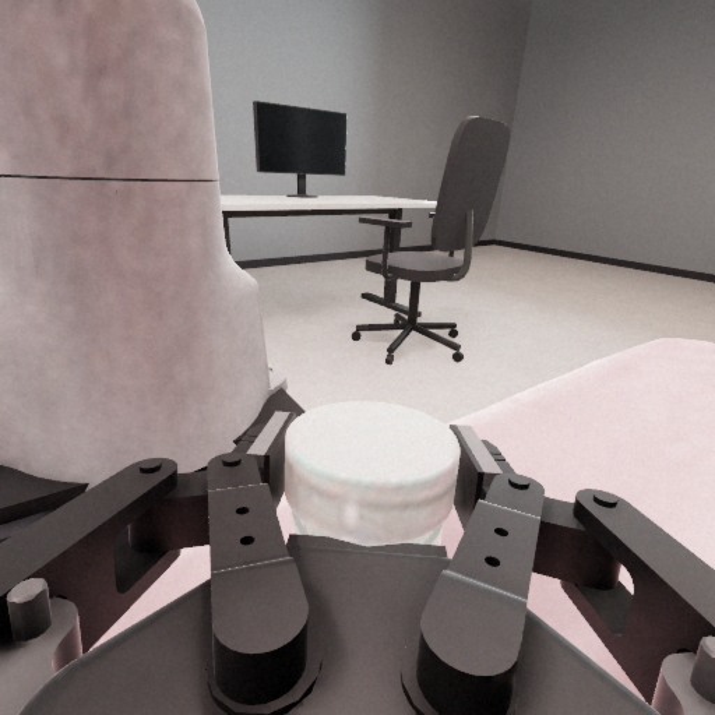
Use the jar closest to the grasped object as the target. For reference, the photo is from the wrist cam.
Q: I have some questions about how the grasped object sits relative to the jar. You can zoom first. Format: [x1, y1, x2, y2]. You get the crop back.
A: [220, 360, 510, 650]
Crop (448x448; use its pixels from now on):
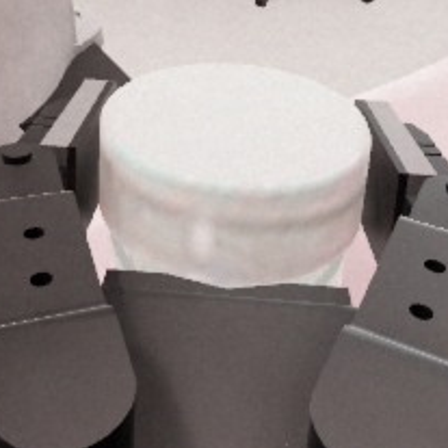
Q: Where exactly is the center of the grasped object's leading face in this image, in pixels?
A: (229, 196)
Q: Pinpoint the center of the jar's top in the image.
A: (228, 218)
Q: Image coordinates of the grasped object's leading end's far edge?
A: (232, 134)
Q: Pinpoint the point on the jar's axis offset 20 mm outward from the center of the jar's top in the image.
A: (232, 142)
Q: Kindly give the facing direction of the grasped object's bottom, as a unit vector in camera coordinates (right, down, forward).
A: [-0.06, 0.96, 0.28]
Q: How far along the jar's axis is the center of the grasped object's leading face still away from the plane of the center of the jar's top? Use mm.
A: 5.5 mm
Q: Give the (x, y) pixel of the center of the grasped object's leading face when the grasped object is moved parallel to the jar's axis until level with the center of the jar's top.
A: (228, 216)
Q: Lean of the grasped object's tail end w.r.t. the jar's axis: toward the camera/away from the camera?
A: away
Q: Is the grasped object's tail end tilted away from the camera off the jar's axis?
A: yes
